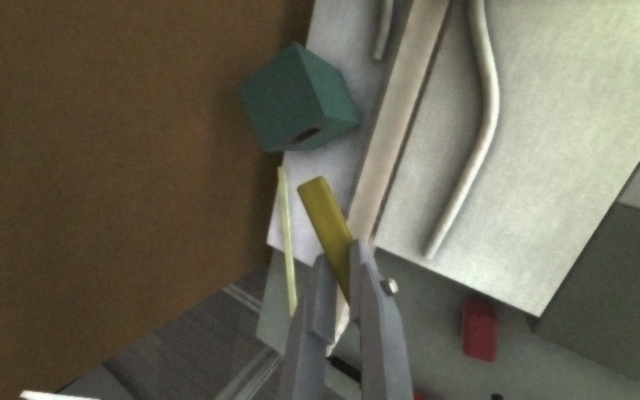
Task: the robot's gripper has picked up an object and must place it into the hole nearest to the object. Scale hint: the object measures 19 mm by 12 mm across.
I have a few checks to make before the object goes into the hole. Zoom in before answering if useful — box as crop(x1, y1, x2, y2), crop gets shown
crop(210, 100, 430, 320)
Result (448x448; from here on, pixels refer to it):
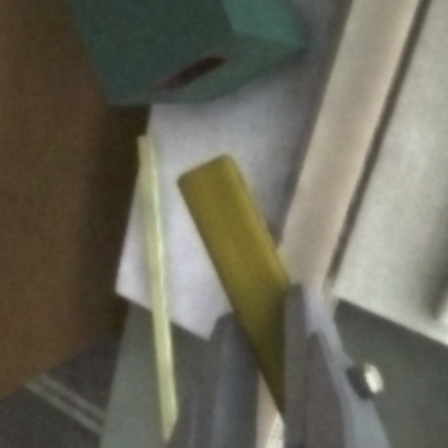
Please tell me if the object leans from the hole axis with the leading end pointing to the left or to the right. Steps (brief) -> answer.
Leading end at (203, 165)
50 mm back along its center line: (270, 313)
If it were straight, that would be at (264, 314)
The difference has a component of 6.3 px to the right
At about 3.24 px/mm, that's 6.3 / 3.24 = 1.9 mm
Its back end leans asin(1.9 / 50) = 2° that way, so its leading end points to the left
=> Left
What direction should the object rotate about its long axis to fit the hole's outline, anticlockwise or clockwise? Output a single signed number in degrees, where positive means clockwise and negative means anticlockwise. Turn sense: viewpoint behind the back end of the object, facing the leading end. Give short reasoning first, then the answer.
Across its leading end, its midline runs from (178, 178) to (230, 153)
Matched to the hole, that would run from (182, 177) to (226, 152)
So it's rolled about 20° clockwise
=> -20
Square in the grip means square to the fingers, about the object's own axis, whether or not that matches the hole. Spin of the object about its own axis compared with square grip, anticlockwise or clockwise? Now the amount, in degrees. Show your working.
Across its leading end, its midline runs from (178, 178) to (230, 153)
Square in the fingers, that would run from (181, 177) to (227, 152)
So it's rolled about 17° clockwise
=> Clockwise, 17 degrees
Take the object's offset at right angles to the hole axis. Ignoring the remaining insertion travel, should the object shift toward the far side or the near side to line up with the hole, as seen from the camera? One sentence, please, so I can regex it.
It should shift toward the far side.
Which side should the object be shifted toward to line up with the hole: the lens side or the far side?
the far side
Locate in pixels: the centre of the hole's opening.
(191, 74)
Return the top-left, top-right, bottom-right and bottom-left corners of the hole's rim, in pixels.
(151, 89), (207, 56), (230, 59), (177, 89)
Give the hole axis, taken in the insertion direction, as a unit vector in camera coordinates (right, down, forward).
[-0.38, -0.93, 0.00]
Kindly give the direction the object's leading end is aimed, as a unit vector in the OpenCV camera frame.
[-0.41, -0.91, 0.07]
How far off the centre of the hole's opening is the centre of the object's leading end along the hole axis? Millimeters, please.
30.5 mm
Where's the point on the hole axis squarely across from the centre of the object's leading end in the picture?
(225, 159)
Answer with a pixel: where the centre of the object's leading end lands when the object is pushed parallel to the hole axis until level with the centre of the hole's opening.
(167, 75)
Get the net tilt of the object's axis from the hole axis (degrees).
5 degrees
